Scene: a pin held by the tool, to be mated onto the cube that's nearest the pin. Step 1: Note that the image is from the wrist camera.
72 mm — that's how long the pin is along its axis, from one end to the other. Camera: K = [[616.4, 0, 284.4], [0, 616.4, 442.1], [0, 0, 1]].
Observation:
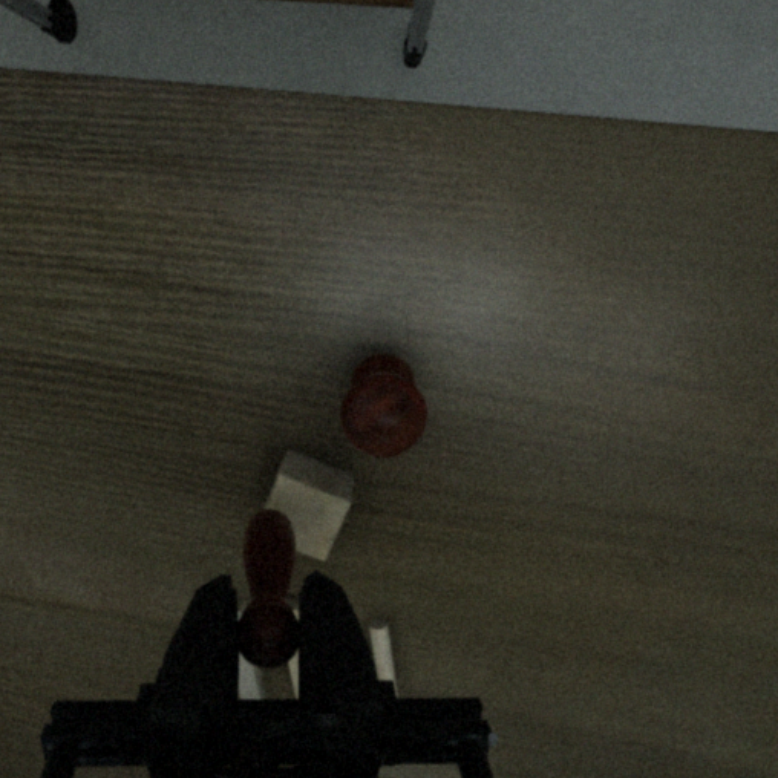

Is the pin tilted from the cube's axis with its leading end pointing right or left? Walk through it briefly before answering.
Leading end at (269, 528)
50 mm back along its center line: (268, 605)
If it were straight, that would be at (242, 604)
The difference has a component of 25.5 px right
At about 3.35 px/mm, that's 25.5 / 3.35 = 7.6 mm
Its back end leans asin(7.6 / 50) = 9° that way, so its leading end points left
So: left

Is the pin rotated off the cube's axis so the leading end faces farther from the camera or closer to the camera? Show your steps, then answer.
If it were straight, the pin would be seen about 29° from end-on
It's seen about 27° from end-on
Its back end leans 29 - 27 = 2° closer to the camera, so its leading end points farther from the camera
So: farther

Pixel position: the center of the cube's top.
(302, 519)

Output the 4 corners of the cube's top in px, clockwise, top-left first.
(278, 473), (352, 502), (324, 563), (254, 535)

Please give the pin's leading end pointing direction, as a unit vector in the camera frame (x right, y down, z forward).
[-0.02, -0.33, 0.94]

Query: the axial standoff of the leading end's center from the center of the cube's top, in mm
9.4 mm

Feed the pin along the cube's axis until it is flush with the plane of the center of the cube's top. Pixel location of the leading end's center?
(273, 517)
